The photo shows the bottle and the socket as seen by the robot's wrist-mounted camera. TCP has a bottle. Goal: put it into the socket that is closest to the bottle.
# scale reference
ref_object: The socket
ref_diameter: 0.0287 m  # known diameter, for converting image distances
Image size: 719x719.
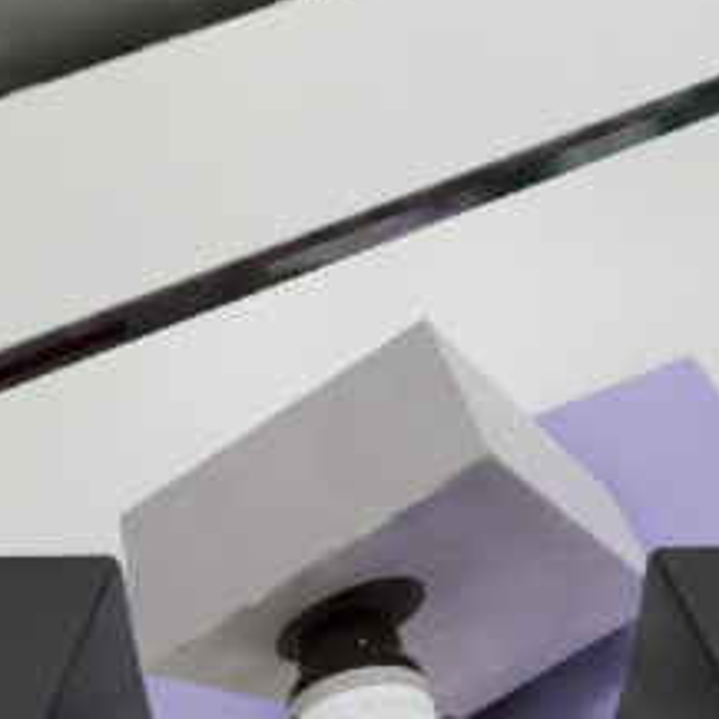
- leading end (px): (346, 636)
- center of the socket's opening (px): (352, 621)
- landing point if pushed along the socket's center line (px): (343, 624)
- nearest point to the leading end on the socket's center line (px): (355, 633)
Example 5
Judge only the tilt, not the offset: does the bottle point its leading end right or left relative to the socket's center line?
right
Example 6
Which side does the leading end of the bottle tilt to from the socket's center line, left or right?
right
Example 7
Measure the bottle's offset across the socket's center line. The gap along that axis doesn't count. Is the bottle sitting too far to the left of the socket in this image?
Yes
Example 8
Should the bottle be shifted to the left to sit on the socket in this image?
No
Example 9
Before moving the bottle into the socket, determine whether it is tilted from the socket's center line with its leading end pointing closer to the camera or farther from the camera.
farther
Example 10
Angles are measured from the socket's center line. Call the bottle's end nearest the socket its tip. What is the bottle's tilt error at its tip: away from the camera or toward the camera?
The tip is off by 7° away from the camera.
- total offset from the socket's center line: 2 mm
